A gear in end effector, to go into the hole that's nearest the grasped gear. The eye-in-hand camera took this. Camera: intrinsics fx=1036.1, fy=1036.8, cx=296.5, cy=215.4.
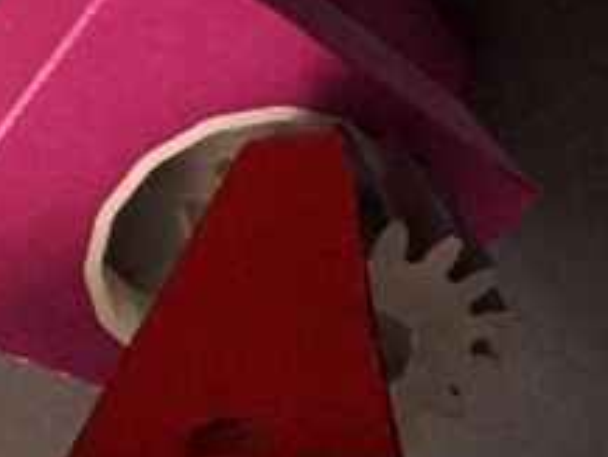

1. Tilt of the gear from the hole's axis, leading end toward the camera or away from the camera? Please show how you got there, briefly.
If it were straight, the gear would be seen about 43° from end-on
It's seen about 39° from end-on
Its back end leans 43 - 39 = 4° toward the camera, so its leading end points away from the camera
=> Away

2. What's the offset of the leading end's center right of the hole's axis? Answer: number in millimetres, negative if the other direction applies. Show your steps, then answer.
Leading end at [308, 247], hole at [252, 251]
Gap along the axis ≈ 4.6 mm
Pushed straight in, it lands at [298, 229]
Its miss has a component of 51.3 px right
Scale that way ≈ 6.6 px/mm
Offset = 51.3 / 6.6 = 7.8 mm
=> 7.8
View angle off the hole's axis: 42 degrees
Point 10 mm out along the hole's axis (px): [271, 293]
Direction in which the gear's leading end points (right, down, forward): [-0.25, -0.54, 0.80]
